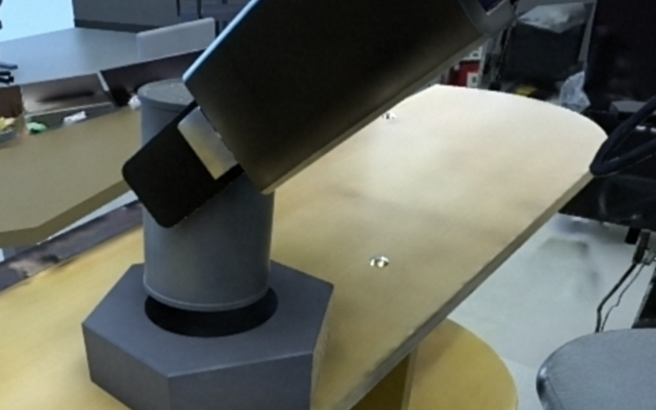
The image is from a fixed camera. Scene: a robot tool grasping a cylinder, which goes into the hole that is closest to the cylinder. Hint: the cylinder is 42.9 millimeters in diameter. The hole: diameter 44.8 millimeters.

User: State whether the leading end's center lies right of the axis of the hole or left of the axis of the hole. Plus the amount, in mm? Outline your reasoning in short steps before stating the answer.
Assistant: Leading end at (206, 282), hole at (210, 301)
Gap along the axis ≈ 3.6 mm
Pushed straight in, it lands at (206, 291)
Its miss has a component of 3.6 px left
Scale that way ≈ 2.94 px/mm
Offset = 3.6 / 2.94 = 1.2 mm
Answer: Left, 1.2 mm
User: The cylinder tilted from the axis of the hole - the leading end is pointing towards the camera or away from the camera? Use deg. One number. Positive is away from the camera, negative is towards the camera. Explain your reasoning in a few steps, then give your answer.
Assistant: Leading end at (206, 282)
20 mm back along its center line: (207, 226)
If it were straight, that would be at (203, 227)
The difference has a component of 0.8 px away from the camera
At about 1.22 px/mm, that's 0.8 / 1.22 = 0.7 mm
Its rear end leans asin(0.7 / 20) = 2° that way, so its leading end points towards the camera
Answer: -2
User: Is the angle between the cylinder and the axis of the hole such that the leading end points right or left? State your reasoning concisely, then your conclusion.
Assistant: Leading end at (206, 282)
20 mm back along its center line: (207, 226)
If it were straight, that would be at (203, 227)
The difference has a component of 3.8 px right
At about 3.08 px/mm, that's 3.8 / 3.08 = 1.2 mm
Its rear end leans asin(1.2 / 20) = 3° that way, so its leading end points left
Answer: Left
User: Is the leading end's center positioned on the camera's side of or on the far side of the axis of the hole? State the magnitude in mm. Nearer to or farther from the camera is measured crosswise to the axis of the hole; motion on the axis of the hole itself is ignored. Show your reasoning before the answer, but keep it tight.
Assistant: Leading end at (206, 282), hole at (210, 301)
Gap along the axis ≈ 3.6 mm
Pushed straight in, it lands at (206, 291)
Its miss has a component of 10.7 px away from the camera
Scale that way ≈ 1.42 px/mm
Offset = 10.7 / 1.42 = 7.5 mm
Answer: Far side, 7.5 mm
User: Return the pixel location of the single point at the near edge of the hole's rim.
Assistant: (212, 337)
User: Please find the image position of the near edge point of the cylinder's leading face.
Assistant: (207, 311)
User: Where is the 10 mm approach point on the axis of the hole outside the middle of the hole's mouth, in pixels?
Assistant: (209, 275)
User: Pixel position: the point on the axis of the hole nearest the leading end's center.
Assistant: (210, 292)
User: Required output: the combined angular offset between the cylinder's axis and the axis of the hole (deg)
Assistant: 4°
